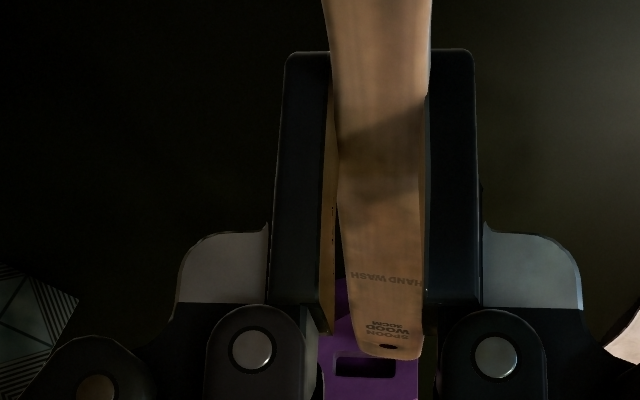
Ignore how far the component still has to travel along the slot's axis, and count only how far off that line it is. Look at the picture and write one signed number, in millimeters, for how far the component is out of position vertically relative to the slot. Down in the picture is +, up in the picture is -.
-2.6 mm
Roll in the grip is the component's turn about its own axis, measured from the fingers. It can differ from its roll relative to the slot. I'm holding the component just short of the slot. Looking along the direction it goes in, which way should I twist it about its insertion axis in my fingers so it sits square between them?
Counterclockwise
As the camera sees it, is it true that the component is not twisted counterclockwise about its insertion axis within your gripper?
Yes
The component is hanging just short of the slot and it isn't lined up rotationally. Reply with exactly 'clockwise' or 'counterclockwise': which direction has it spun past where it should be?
clockwise
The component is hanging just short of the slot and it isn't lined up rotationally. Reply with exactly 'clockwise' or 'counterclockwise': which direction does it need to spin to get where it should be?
counterclockwise
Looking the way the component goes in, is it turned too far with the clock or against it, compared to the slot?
With it
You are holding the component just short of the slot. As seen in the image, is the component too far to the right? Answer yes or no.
Yes
